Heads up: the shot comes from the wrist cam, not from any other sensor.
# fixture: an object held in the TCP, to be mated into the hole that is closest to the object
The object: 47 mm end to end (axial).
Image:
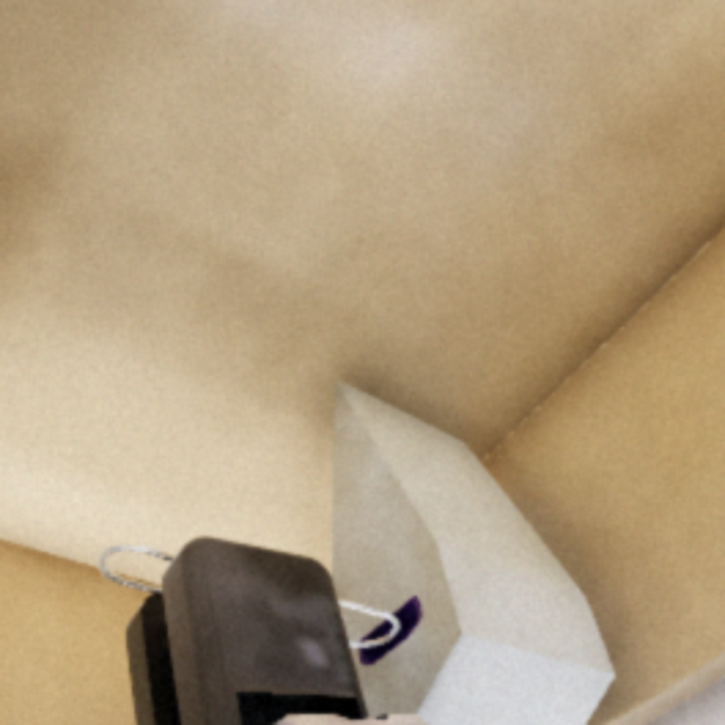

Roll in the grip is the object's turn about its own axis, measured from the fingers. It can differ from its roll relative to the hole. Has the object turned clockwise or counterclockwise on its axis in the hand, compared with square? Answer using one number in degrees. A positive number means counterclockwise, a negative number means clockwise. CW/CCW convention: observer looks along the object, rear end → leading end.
-1.6

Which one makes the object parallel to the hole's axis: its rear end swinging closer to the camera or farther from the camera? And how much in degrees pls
Closer, 0.4°

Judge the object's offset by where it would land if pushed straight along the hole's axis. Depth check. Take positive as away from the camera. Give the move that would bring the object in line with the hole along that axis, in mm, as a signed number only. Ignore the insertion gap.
+4.5

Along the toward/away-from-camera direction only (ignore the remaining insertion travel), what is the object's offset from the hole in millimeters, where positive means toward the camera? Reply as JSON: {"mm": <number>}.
{"mm": 4.5}
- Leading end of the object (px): (392, 636)
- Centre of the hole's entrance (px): (389, 634)
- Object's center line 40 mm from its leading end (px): (153, 566)
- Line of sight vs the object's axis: 52.4°
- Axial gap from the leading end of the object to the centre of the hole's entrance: 2.7 mm
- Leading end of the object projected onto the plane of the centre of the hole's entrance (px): (405, 640)
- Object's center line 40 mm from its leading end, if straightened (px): (152, 570)
